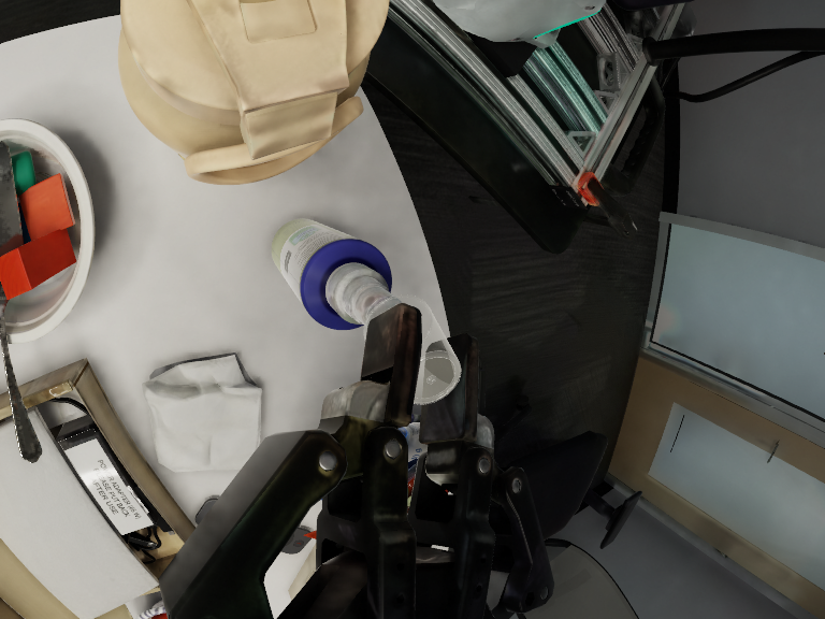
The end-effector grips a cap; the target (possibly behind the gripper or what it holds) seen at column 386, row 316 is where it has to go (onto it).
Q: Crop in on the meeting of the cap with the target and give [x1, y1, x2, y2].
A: [320, 250, 480, 410]
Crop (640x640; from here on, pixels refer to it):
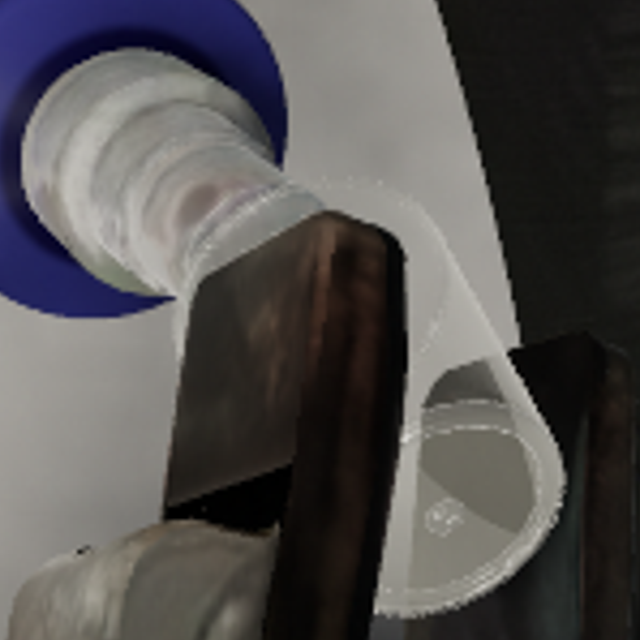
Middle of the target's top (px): (266, 265)
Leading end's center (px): (314, 304)
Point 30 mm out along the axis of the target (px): (402, 371)
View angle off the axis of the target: 30°
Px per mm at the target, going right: 9.0
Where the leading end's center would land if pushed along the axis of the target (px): (251, 255)
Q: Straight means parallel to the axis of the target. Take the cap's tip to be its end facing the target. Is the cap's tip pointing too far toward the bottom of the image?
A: No
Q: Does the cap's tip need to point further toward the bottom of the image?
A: Yes
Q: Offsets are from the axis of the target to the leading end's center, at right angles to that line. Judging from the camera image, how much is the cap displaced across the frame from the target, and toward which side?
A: 2 mm toward the left
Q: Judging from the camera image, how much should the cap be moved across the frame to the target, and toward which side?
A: 2 mm toward the right
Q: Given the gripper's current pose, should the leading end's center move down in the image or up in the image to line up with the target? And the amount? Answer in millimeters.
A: 1 mm down
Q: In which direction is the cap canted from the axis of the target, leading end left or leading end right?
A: Right
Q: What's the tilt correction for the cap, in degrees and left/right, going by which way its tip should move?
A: 6° left
